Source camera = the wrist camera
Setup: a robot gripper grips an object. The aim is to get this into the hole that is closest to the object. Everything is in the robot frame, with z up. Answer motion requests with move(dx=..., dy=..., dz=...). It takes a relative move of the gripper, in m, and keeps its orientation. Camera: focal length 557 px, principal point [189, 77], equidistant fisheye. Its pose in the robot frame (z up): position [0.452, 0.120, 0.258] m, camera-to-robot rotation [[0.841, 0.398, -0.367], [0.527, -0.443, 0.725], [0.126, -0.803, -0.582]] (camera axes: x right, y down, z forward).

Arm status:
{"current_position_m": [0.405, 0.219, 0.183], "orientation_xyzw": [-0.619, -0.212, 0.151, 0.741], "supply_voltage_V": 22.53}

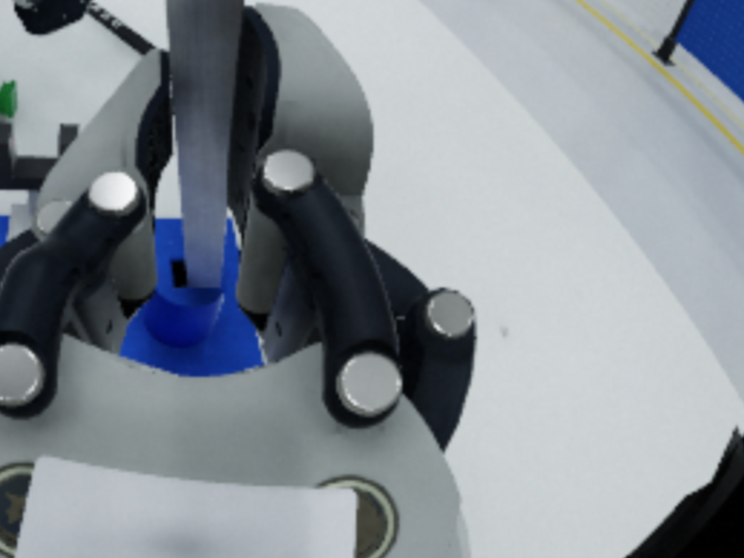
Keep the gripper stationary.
move(dx=0.000, dy=0.000, dz=0.000)
